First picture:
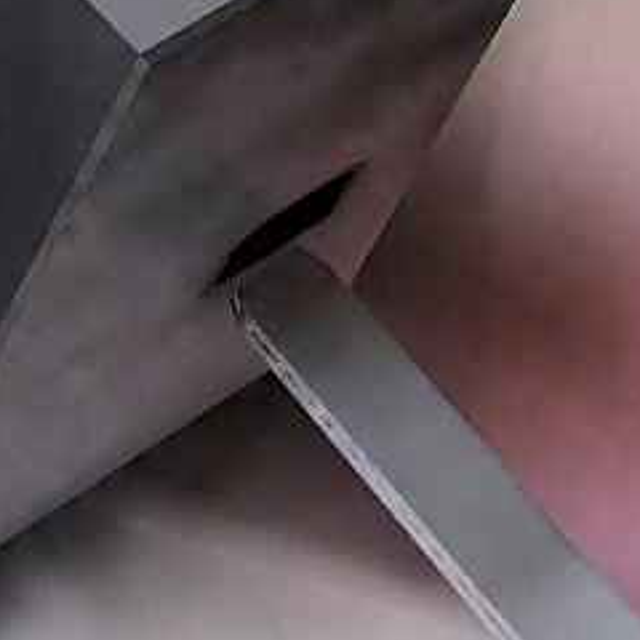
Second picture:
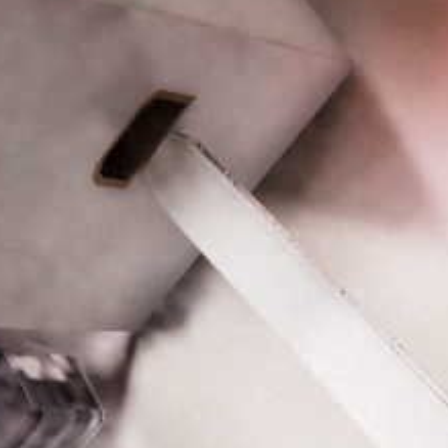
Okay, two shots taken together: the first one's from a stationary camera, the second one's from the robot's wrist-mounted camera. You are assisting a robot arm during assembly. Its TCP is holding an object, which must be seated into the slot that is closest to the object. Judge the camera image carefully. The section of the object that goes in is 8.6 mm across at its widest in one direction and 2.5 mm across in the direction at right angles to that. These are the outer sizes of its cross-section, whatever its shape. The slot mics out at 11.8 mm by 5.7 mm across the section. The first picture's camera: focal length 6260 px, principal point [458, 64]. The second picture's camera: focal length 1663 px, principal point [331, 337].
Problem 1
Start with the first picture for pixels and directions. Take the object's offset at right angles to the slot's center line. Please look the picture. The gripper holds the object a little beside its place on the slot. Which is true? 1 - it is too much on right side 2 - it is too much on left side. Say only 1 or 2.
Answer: 2
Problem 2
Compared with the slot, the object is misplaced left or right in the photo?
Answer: Left
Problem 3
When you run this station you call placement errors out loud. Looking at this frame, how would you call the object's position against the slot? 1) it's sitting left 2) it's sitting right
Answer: 1
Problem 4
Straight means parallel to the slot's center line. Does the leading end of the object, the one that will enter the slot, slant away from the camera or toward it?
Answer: toward
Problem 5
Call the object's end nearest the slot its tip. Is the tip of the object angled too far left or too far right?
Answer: Too far right
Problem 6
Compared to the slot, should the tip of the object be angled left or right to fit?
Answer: Left.
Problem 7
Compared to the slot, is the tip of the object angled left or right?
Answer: Right.
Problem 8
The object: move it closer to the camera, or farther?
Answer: Closer
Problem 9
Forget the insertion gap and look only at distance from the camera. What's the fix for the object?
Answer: Move it toward the camera.
